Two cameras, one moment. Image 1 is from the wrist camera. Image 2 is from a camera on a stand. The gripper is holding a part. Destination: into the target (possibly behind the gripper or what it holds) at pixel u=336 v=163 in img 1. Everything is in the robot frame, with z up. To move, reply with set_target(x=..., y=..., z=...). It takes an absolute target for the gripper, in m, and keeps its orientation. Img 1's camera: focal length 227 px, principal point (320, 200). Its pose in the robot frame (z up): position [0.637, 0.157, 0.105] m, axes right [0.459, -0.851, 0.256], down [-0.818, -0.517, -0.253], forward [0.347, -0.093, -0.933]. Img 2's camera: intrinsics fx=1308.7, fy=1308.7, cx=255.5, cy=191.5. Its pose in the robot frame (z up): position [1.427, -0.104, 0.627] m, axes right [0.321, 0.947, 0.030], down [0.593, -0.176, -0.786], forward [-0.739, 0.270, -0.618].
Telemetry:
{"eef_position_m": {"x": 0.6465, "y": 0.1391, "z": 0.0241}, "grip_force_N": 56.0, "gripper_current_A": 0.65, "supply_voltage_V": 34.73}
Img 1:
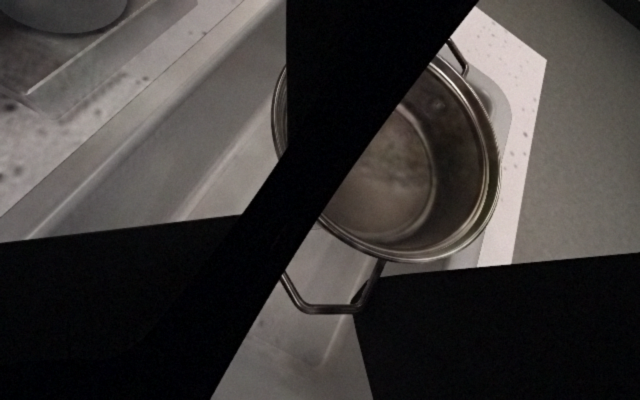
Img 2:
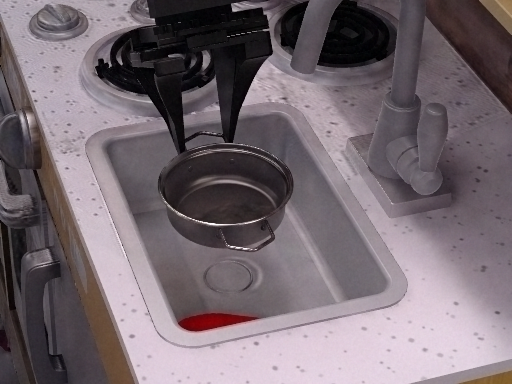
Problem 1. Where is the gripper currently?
{"x": 0.6465, "y": 0.1391, "z": 0.0241}

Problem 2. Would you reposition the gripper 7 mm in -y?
set_target(x=0.6465, y=0.1321, z=0.0241)
